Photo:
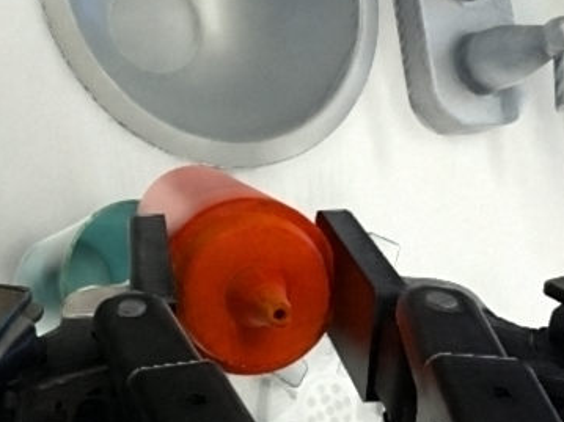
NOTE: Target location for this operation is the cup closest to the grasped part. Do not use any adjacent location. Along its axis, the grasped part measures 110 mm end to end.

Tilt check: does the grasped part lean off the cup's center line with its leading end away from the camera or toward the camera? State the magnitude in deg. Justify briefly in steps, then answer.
Leading end at [193, 222]
50 mm back along its center line: [220, 254]
If it were straight, that would be at [294, 200]
The difference has a component of 70.4 px toward the camera
At about 3.61 px/mm, that's 70.4 / 3.61 = 19.5 mm
Its rear end leans asin(19.5 / 50) = 23° that way, so its leading end points away from the camera
=> Away, 23°
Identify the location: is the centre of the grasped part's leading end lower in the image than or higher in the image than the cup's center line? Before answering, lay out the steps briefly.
Leading end at [193, 222], cup at [140, 279]
Gap along the axis ≈ 8.5 mm
Pushed straight in, it lands at [180, 225]
Its miss has a component of 45.9 px up in the image
Scale that way ≈ 3.37 px/mm
Offset = 45.9 / 3.37 = 13.6 mm
=> Higher
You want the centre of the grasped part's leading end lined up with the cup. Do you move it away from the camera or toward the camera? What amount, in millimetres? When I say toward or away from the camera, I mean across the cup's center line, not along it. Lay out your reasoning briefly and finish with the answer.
Leading end at [193, 222], cup at [140, 279]
Gap along the axis ≈ 8.5 mm
Pushed straight in, it lands at [180, 225]
Its miss has a component of 48.6 px away from the camera
Scale that way ≈ 3.01 px/mm
Offset = 48.6 / 3.01 = 16.1 mm
=> Toward, 16.1 mm
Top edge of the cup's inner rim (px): [127, 203]
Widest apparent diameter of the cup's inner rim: 154 px
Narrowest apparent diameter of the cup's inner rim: 139 px
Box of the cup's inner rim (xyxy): [68, 203, 207, 356]
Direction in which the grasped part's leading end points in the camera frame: [-0.01, -0.10, 1.00]
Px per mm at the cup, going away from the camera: 3.1
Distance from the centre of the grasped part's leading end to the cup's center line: 21.1 mm
